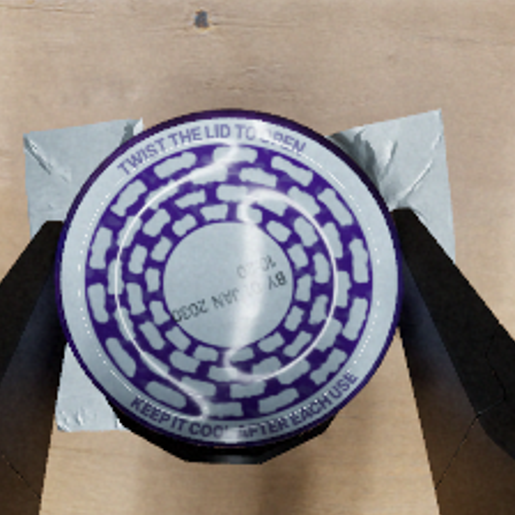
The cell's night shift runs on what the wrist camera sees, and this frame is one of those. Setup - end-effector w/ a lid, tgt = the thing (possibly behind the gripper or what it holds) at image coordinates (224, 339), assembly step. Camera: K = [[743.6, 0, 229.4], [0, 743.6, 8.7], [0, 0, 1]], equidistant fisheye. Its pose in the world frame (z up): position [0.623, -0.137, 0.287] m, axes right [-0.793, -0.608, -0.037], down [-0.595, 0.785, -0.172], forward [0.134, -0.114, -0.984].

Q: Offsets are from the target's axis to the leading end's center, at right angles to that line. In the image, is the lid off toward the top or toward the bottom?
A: Top

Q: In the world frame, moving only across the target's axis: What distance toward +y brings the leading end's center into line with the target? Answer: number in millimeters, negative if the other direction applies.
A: 12.4

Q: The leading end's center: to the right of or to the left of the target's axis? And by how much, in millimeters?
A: 1.3 mm right

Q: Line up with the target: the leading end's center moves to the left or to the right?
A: left

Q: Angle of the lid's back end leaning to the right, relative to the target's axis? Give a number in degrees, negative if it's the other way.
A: 0

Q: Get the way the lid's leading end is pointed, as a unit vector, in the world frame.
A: [-0.01, 0.02, -1.00]

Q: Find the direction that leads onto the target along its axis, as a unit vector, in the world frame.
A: [0.00, 0.00, -1.00]

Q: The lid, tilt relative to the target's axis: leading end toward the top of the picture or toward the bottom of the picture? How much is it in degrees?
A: 1° down
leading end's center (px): [229, 278]
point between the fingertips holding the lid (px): [219, 233]
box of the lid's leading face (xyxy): [62, 109, 399, 435]
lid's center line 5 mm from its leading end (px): [228, 282]
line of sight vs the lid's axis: 10°
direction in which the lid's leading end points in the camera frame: [0.03, 0.19, 0.98]
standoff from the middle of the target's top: 7.1 mm
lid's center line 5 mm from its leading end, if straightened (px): [228, 283]
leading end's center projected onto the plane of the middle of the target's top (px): [230, 271]
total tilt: 1°
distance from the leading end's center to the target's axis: 14.6 mm
